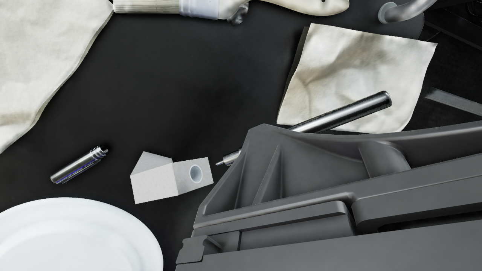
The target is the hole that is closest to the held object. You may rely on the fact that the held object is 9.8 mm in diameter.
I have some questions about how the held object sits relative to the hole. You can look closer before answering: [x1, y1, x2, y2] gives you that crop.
[140, 110, 250, 220]
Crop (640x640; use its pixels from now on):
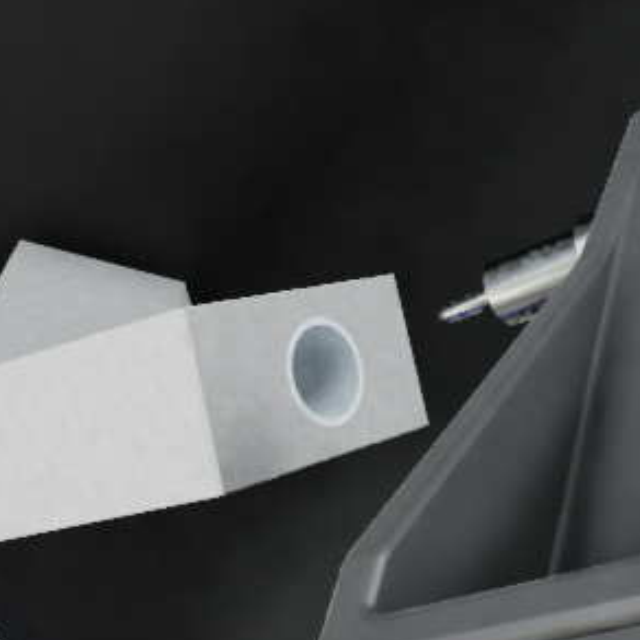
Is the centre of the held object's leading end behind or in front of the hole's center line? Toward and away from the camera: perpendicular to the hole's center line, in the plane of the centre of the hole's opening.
In front
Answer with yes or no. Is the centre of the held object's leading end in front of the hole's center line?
Yes
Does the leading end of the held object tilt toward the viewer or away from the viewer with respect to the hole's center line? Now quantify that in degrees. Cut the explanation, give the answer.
Toward, 4°
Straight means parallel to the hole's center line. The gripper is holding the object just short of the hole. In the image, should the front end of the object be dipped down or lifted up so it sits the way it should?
up
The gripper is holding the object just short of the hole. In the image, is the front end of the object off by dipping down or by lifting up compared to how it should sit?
down
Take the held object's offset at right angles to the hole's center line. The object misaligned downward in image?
No
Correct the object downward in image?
Yes
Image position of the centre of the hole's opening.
(326, 371)
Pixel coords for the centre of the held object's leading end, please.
(439, 316)
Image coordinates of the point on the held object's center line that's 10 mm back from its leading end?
(509, 289)
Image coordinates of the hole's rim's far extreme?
(357, 362)
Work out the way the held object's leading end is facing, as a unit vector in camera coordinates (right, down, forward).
[-0.84, 0.36, 0.41]
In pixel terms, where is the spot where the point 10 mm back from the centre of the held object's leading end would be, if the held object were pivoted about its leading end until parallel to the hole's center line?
(508, 298)
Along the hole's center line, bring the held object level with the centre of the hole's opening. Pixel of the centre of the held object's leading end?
(277, 360)
